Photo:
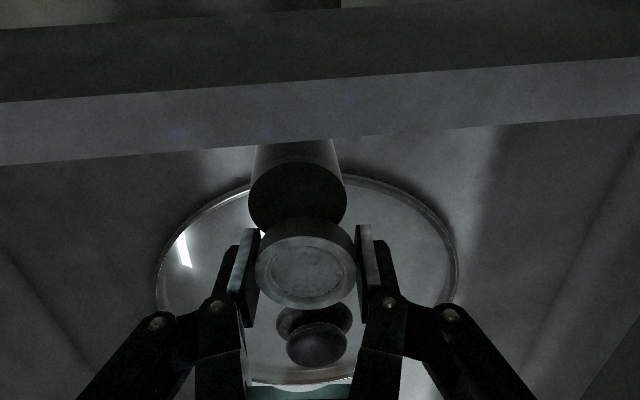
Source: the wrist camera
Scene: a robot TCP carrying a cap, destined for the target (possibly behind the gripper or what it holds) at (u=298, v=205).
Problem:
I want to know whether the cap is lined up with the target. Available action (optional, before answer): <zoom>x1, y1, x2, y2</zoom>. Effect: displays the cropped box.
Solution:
<zoom>190, 120, 410, 340</zoom>
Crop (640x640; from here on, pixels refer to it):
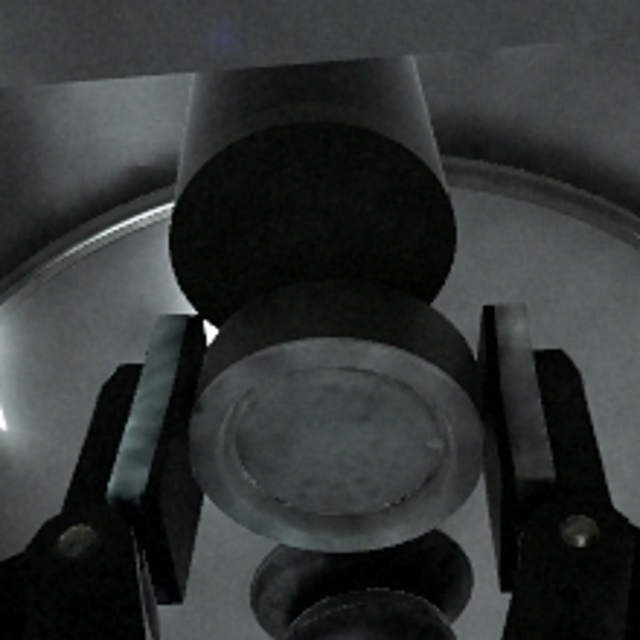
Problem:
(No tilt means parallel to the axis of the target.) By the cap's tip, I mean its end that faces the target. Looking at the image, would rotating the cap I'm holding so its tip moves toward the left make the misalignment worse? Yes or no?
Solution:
No
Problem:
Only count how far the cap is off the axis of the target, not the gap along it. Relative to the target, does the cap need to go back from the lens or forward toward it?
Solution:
Forward toward the lens, 20 mm.
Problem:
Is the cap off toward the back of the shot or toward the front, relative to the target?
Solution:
Toward the back
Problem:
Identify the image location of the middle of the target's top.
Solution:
(314, 248)
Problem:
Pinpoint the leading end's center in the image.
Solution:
(340, 390)
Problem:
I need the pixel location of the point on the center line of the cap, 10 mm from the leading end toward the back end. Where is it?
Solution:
(338, 440)
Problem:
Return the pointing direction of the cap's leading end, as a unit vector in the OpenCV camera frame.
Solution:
[0.01, -0.57, 0.82]
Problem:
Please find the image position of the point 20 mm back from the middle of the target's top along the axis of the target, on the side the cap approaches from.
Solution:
(321, 340)
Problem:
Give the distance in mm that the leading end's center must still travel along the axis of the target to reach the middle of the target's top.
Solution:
8 mm
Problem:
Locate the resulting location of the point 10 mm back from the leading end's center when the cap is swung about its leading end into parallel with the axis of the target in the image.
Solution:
(345, 440)
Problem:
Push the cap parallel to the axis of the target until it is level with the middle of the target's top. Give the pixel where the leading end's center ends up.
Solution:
(337, 354)
